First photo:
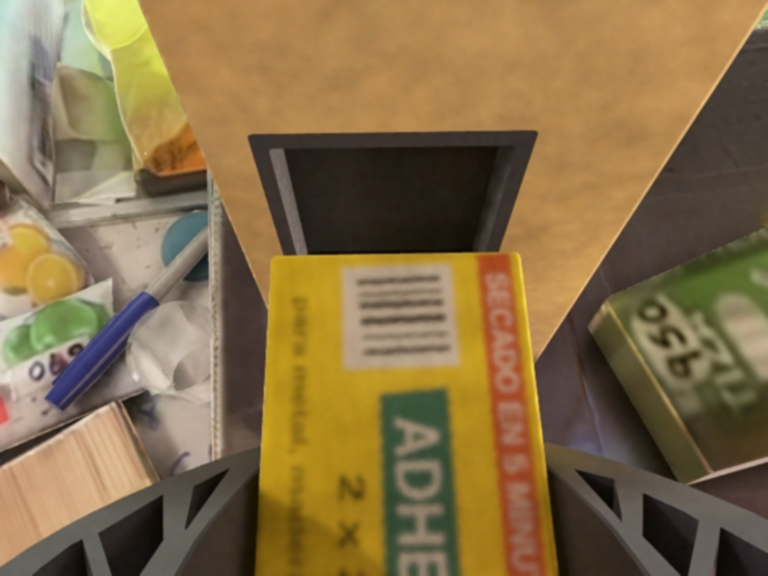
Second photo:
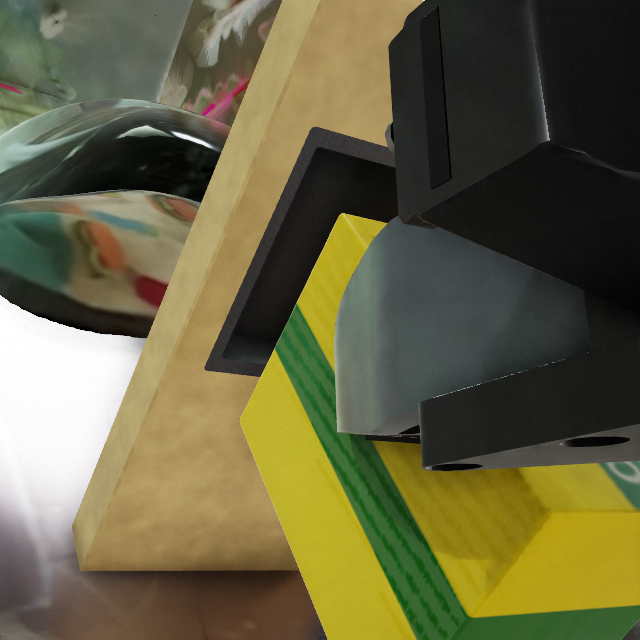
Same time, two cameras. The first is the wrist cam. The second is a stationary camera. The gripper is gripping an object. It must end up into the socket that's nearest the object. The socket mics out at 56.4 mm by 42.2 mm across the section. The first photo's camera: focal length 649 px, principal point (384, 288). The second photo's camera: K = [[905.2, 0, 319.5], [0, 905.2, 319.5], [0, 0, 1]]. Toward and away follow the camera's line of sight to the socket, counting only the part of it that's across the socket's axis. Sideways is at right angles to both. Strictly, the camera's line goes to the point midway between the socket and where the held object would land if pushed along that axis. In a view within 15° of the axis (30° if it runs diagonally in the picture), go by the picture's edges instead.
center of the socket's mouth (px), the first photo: (391, 230)
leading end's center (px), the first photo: (393, 312)
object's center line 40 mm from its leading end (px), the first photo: (404, 518)
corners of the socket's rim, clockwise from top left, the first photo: (268, 148), (516, 145), (475, 286), (305, 288)
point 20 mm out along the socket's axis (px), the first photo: (393, 319)
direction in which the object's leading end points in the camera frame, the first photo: [-0.04, -0.91, 0.41]
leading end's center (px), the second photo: (365, 333)
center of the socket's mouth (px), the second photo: (346, 274)
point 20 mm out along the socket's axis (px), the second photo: (379, 326)
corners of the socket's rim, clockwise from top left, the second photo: (317, 145), (474, 189), (369, 377), (220, 358)
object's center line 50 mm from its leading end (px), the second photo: (474, 504)
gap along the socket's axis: 1.66 cm
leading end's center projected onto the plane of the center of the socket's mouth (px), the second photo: (338, 290)
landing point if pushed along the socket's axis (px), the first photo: (392, 240)
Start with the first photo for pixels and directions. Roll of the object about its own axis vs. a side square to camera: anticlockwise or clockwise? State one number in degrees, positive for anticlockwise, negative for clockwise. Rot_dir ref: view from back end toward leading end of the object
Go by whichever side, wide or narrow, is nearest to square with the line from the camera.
-1
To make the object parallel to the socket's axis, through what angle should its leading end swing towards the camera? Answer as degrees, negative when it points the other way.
-1
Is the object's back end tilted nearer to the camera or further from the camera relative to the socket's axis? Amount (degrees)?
further, 1 deg
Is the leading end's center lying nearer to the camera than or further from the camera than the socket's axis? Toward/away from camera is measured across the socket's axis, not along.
further
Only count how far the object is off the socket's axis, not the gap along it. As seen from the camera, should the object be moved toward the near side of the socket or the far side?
near
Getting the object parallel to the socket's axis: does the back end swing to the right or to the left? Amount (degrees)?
left, 2 deg
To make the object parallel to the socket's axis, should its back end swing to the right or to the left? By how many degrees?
left, 2 deg
